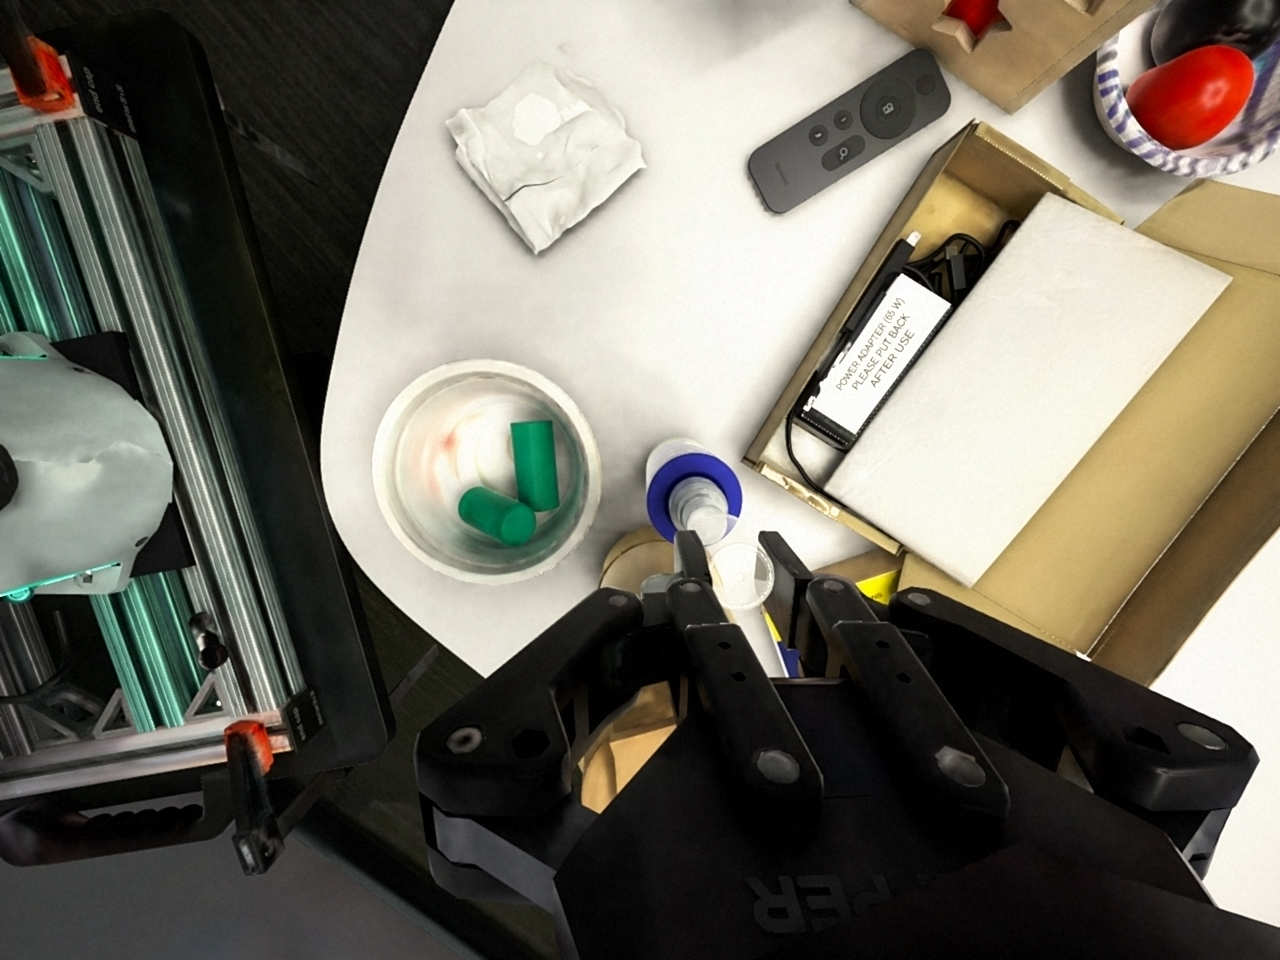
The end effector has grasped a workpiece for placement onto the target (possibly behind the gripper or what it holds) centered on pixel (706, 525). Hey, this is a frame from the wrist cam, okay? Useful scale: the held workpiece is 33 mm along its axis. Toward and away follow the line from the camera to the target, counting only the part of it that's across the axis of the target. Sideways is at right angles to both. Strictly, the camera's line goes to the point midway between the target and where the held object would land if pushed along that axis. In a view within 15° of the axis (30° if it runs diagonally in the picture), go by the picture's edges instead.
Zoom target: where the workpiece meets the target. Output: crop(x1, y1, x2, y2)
crop(650, 470, 790, 610)
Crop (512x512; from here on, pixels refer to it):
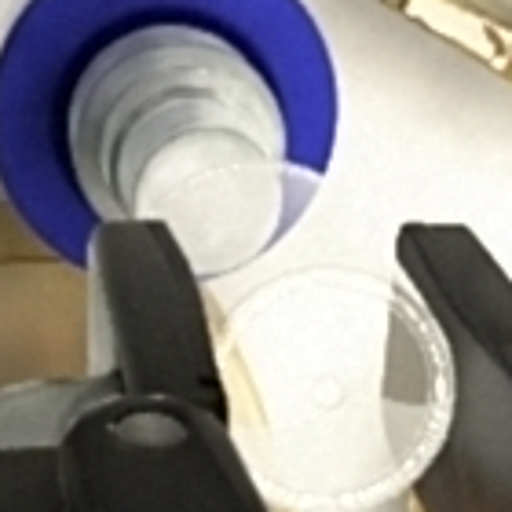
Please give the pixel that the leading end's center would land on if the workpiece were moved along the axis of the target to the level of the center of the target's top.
[215, 216]
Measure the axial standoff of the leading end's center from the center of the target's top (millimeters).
32
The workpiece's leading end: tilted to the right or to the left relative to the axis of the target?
Left
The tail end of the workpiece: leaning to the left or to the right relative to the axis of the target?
Right
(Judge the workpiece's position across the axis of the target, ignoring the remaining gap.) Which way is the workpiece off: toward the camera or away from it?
Away from the camera, 2 mm.
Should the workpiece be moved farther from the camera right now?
No
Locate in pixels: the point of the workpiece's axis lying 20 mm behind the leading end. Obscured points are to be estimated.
[295, 350]
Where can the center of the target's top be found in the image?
[206, 202]
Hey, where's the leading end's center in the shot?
[254, 296]
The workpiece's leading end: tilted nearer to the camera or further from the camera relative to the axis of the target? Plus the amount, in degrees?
2° further
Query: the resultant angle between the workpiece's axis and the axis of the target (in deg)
4
